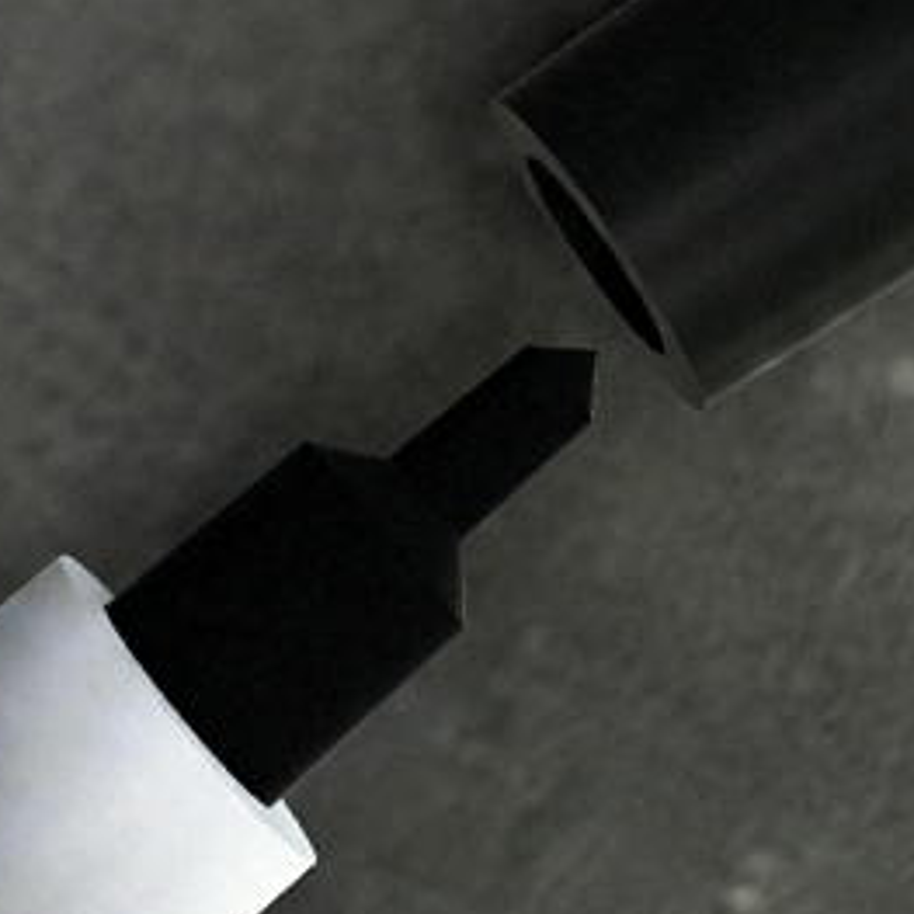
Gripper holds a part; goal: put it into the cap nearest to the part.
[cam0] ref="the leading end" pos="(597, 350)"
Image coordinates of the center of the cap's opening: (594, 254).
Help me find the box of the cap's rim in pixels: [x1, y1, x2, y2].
[525, 154, 664, 354]
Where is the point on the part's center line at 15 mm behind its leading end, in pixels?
(307, 602)
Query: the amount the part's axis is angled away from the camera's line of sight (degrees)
82
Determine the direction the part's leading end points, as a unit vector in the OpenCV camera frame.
[0.76, -0.64, 0.12]
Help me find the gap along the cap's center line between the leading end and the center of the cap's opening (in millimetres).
3
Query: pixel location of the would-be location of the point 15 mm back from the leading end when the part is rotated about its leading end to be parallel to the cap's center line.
(281, 566)
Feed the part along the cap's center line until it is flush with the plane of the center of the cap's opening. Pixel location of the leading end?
(667, 302)
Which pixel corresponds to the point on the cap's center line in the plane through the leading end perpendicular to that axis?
(531, 297)
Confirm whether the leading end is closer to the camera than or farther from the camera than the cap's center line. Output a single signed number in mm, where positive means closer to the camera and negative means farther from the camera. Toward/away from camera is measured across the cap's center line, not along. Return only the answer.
10
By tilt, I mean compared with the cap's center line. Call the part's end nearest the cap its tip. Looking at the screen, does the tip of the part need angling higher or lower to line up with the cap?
Lower
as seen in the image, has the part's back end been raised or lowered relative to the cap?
it's been lowered.
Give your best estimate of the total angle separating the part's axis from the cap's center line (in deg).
7
